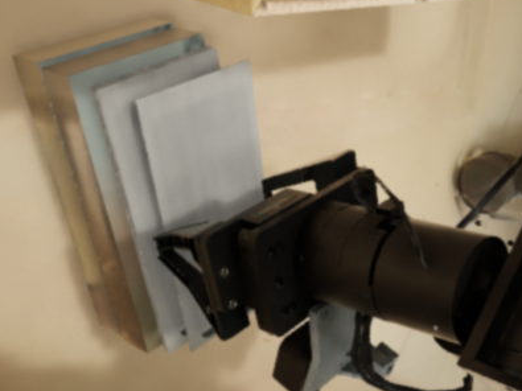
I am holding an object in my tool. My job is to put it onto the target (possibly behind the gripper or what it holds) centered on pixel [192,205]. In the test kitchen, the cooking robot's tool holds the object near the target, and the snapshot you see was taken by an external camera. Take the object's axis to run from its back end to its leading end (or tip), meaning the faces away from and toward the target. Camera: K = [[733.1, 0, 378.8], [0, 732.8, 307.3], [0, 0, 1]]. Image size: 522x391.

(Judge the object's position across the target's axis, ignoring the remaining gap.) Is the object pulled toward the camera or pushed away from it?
pushed

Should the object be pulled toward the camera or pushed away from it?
pulled

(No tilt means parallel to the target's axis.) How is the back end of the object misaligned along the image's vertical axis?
Tilted down

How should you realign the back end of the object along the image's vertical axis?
Tilt it up
